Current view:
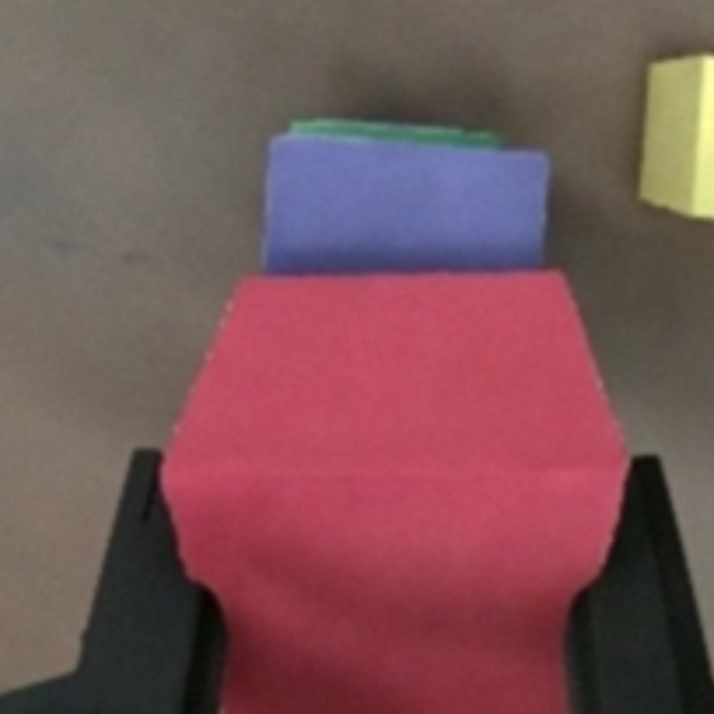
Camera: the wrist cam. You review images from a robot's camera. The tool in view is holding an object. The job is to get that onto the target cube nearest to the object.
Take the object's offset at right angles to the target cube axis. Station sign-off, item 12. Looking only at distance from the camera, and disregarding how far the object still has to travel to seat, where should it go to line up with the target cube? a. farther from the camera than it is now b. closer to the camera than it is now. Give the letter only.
b

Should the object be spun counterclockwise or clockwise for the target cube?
Clockwise

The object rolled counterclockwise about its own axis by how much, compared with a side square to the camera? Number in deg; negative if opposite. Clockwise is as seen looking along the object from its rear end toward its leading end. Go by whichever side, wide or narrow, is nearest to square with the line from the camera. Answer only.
2

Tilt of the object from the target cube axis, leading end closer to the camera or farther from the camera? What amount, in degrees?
15 deg closer

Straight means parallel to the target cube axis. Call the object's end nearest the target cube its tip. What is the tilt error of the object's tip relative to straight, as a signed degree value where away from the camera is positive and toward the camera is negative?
-15°

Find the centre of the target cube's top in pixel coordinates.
(401,286)

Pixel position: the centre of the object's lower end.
(402,399)

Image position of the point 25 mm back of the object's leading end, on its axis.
(400,481)

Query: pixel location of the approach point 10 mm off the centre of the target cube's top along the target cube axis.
(403,297)

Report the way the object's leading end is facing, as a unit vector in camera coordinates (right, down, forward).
[0.06, -0.38, 0.92]

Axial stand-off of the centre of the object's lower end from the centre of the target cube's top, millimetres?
Hard to tell from nearly end-on: probably 1 to 18 mm. A side view would help.

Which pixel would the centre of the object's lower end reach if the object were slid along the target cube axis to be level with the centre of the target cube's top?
(399,383)

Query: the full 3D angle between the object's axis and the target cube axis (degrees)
16
